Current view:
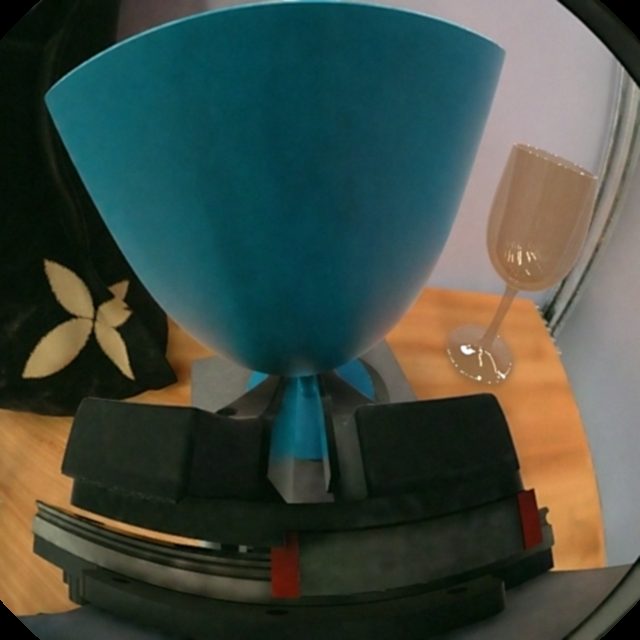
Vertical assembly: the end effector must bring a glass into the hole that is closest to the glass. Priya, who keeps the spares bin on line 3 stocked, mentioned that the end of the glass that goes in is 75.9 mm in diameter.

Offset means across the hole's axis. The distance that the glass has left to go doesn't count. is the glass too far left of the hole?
yes
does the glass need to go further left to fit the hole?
no
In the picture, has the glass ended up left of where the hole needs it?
Yes
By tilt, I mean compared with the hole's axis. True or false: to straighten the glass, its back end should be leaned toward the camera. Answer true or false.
false
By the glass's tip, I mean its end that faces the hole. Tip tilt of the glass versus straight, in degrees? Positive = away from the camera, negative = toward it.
+8.7°
